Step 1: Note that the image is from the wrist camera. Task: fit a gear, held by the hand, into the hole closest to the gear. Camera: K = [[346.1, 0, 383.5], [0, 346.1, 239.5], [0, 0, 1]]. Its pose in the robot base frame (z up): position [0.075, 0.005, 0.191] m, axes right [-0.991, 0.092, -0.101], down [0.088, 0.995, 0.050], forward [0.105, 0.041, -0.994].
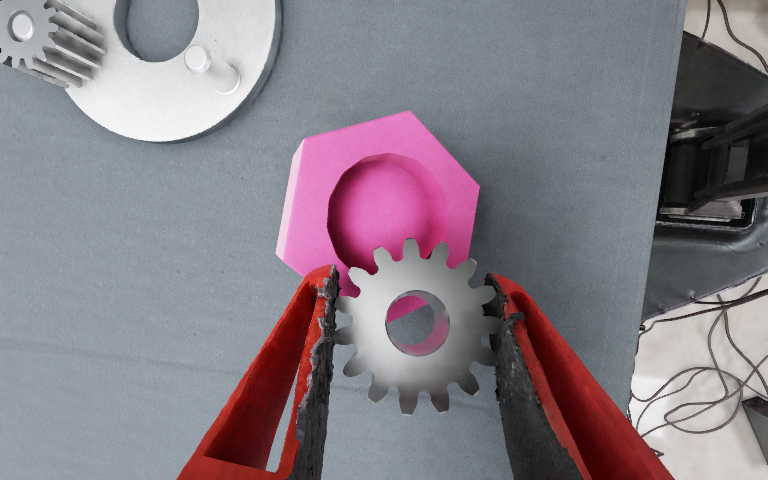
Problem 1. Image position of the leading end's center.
x=410, y=319

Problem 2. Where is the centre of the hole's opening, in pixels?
x=392, y=219

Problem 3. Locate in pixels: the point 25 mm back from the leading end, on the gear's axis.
x=417, y=322

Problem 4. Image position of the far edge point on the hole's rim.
x=447, y=237

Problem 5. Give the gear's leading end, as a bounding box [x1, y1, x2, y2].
[343, 253, 477, 390]

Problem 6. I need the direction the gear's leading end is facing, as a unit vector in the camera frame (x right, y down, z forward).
[0.01, 0.20, 0.98]

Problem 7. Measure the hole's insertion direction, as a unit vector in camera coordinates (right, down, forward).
[-0.36, -0.04, 0.93]

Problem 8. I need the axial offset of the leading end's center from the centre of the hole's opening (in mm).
16.4 mm

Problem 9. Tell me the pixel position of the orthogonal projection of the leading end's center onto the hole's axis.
x=412, y=218

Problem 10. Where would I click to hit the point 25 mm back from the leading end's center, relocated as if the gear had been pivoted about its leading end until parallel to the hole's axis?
x=454, y=345

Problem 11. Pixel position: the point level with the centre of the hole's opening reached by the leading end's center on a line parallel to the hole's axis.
x=390, y=308

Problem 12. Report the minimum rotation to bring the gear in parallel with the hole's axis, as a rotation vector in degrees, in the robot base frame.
[-15, -20, -7]

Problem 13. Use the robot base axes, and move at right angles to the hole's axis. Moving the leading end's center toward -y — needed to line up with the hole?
yes

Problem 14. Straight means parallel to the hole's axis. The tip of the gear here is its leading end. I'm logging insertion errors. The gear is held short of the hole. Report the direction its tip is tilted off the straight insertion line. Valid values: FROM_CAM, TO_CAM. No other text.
FROM_CAM

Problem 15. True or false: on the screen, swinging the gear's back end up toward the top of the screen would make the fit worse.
True

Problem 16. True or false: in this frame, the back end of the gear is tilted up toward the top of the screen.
True

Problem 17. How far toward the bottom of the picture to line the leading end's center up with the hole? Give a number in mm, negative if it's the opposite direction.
-30.8

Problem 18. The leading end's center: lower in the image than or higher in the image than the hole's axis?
lower

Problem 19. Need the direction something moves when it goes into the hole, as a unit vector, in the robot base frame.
[0.45, -0.03, -0.89]

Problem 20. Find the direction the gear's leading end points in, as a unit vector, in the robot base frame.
[0.11, 0.24, -0.96]

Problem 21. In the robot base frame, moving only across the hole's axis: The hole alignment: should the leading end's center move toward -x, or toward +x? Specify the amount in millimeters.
-x, 3.4 mm
